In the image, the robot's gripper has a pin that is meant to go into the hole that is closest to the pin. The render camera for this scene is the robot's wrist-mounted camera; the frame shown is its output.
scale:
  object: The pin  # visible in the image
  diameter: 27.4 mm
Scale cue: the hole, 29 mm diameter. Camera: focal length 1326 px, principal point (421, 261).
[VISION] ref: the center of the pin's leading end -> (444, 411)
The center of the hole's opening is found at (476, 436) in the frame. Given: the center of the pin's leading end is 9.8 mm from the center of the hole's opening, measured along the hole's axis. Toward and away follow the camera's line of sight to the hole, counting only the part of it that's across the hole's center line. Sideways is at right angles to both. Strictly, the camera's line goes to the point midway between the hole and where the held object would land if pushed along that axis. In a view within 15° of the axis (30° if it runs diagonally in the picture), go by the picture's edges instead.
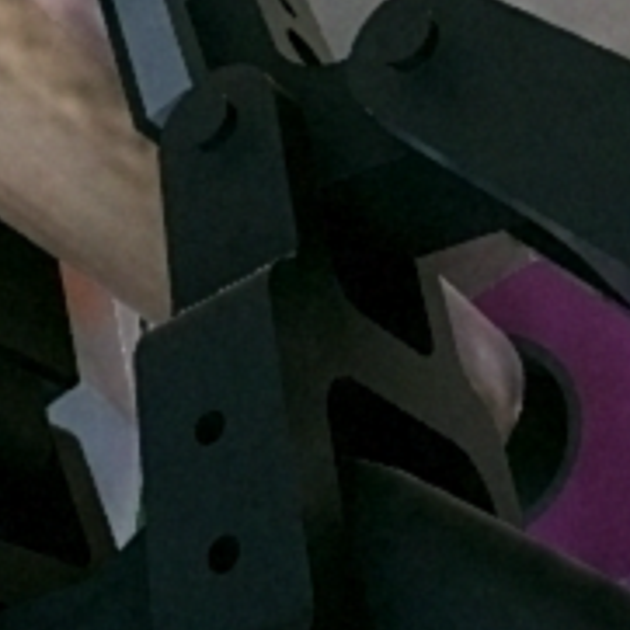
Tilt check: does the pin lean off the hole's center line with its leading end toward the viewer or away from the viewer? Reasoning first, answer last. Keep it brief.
If it were straight, the pin would be seen about 34° from end-on
It's seen about 44° from end-on
Its tail end leans 44 - 34 = 10° away from the viewer, so its leading end points toward the viewer
Answer: toward
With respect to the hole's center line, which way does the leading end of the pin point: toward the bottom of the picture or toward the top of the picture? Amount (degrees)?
down, 1°
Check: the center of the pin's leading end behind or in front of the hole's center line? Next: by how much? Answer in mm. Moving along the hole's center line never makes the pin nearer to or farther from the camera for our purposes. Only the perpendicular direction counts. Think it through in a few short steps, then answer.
Leading end at (444, 411), hole at (476, 436)
Gap along the axis ≈ 9.8 mm
Pushed straight in, it lands at (474, 434)
Its miss has a component of 3.0 px away from the viewer
Scale that way ≈ 5.72 px/mm
Offset = 3.0 / 5.72 = 0.5 mm
Answer: behind, 0.5 mm
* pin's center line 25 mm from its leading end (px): (339, 326)
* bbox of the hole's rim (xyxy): [390, 346, 568, 533]
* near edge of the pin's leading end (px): (502, 456)
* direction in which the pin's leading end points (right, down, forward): [0.56, 0.52, 0.65]
